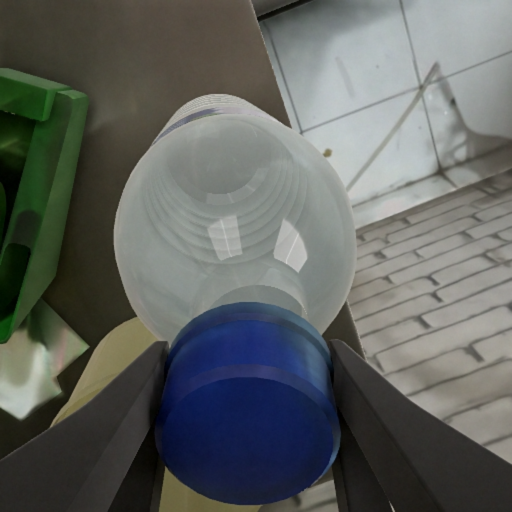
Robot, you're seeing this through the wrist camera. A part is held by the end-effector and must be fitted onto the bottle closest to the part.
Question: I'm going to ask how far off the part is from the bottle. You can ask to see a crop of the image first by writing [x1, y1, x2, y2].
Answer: [120, 240, 380, 500]
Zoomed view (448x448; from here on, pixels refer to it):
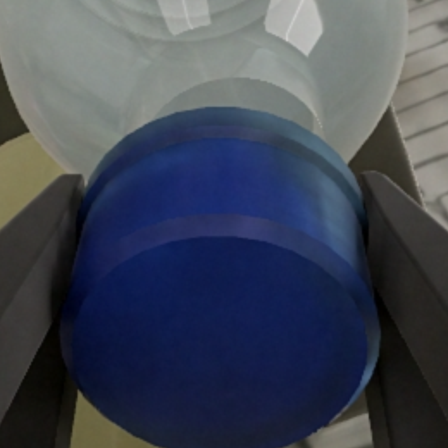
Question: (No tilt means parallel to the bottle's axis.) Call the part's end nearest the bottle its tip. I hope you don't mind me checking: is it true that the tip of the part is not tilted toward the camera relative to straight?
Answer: No
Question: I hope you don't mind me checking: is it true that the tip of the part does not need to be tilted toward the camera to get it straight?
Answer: Yes
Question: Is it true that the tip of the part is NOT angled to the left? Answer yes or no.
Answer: yes
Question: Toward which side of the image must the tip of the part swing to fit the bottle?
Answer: Left
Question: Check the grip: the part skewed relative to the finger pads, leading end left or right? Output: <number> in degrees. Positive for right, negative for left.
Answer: 1
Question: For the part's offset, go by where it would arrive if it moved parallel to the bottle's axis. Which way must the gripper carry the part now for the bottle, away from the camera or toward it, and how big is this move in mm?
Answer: Toward the camera, 2.3 mm.
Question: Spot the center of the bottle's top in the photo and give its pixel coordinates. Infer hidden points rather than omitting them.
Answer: x=233, y=167
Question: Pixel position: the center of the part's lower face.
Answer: x=222, y=231
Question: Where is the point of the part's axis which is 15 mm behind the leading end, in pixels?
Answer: x=220, y=319
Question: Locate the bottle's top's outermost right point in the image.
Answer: x=329, y=150
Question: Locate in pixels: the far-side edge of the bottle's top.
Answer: x=247, y=250
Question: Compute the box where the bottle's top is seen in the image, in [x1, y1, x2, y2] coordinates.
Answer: [134, 77, 328, 251]
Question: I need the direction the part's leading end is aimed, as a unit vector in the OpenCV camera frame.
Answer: [0.01, -0.43, 0.90]
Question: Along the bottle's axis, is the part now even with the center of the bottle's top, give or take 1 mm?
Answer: no
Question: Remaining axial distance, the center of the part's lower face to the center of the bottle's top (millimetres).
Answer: 11.1 mm
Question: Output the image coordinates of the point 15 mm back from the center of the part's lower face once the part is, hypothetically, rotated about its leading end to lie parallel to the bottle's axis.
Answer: x=234, y=306
